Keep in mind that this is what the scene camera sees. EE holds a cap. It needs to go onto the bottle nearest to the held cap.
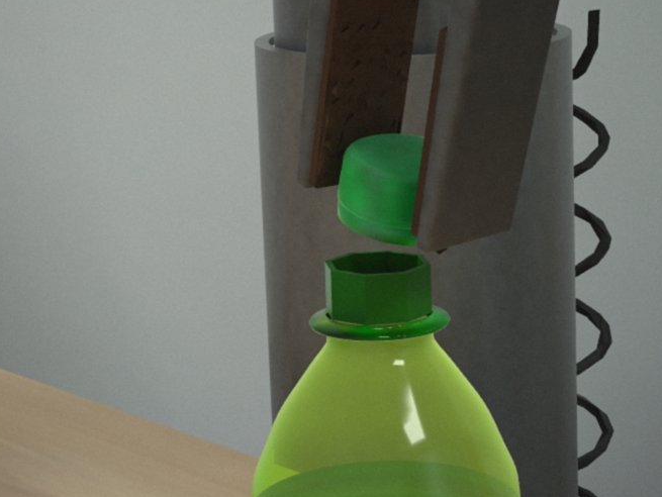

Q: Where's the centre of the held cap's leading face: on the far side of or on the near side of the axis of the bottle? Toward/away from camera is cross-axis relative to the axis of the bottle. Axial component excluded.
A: near side
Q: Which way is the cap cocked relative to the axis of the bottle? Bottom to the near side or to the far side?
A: far side
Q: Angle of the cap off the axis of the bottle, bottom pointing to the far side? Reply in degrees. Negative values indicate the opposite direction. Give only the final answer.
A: 11
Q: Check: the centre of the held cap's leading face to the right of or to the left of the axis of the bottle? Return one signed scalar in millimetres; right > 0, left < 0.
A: 5.8
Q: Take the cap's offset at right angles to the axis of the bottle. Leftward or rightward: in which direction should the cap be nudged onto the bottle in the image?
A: Leftward
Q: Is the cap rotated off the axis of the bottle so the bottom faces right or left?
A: left
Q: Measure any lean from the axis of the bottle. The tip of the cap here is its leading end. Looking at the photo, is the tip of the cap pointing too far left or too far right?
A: It's pointing too far left.
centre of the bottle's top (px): (377, 262)
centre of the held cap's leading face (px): (401, 218)
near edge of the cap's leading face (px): (400, 245)
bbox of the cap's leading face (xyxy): [337, 192, 465, 246]
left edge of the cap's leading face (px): (337, 211)
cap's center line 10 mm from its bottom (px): (407, 178)
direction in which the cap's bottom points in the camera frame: [-0.11, 0.91, 0.40]
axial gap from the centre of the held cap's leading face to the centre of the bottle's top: 11.2 mm
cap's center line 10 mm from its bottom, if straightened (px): (400, 175)
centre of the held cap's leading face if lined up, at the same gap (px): (375, 214)
